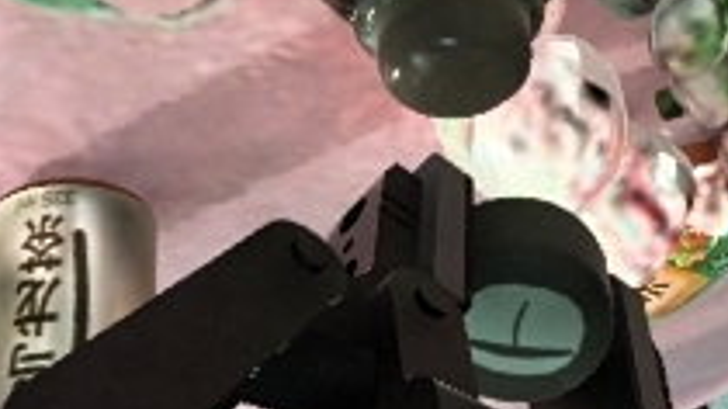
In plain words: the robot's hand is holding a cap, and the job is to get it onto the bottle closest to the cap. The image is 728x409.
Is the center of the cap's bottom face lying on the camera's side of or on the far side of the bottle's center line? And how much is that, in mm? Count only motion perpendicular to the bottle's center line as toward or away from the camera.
far side, 5.1 mm
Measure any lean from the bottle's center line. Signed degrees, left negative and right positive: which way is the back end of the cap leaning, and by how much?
-3°
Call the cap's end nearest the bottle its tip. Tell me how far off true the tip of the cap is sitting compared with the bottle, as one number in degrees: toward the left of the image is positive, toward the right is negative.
-3°
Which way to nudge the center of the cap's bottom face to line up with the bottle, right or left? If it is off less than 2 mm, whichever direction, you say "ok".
left
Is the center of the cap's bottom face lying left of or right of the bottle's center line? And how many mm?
right, 5.1 mm
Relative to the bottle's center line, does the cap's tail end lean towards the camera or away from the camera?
towards
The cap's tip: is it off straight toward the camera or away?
Away, by 27°.
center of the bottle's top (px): (459, 88)
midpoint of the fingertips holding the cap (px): (500, 283)
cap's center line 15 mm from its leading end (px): (518, 329)
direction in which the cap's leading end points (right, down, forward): [-0.08, -0.50, 0.86]
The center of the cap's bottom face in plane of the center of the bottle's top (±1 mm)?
no
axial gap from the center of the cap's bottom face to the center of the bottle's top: 32.8 mm
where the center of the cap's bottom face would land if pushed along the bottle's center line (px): (492, 102)
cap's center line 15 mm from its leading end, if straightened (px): (528, 358)
